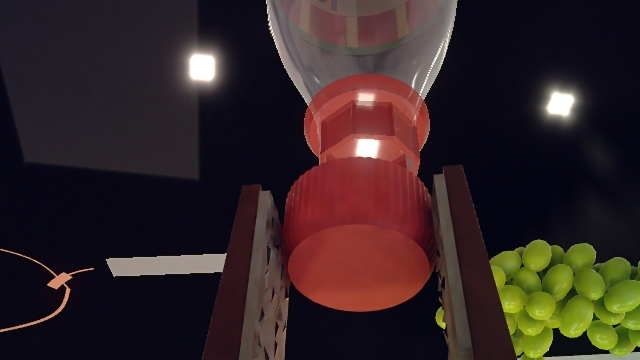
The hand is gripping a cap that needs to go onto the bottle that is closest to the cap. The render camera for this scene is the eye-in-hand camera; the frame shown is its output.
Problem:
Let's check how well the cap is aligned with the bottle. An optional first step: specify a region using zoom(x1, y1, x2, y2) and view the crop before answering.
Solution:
zoom(140, 0, 500, 360)
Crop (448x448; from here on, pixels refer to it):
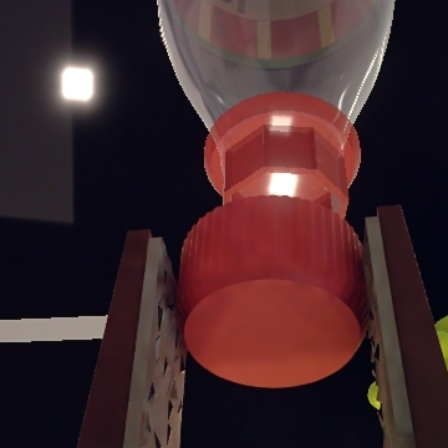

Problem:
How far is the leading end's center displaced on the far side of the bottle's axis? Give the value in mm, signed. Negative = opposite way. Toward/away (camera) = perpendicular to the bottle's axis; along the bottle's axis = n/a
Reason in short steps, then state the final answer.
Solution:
Leading end at (271, 261), bottle at (284, 214)
Gap along the axis ≈ 19.4 mm
Pushed straight on, it lands at (269, 183)
Its miss has a component of 30.8 px towards the camera
Scale that way ≈ 3.93 px/mm
Offset = 30.8 / 3.93 = 7.8 mm
So: -7.8

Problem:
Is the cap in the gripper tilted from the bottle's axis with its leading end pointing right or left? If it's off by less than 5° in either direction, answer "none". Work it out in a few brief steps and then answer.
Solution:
Leading end at (271, 261)
10 mm back along its center line: (271, 307)
If it were straight, that would be at (272, 306)
The difference has a component of 1.2 px left
At about 6.3 px/mm, that's 1.2 / 6.3 = 0.2 mm
Its tail end leans asin(0.2 / 10) = 1° that way, so its leading end points right
So: none

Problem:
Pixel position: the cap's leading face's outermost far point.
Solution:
(274, 318)

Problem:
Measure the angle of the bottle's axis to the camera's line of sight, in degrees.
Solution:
44°

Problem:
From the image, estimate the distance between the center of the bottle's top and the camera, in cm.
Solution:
15.9 cm

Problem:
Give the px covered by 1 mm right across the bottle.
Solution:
5.3
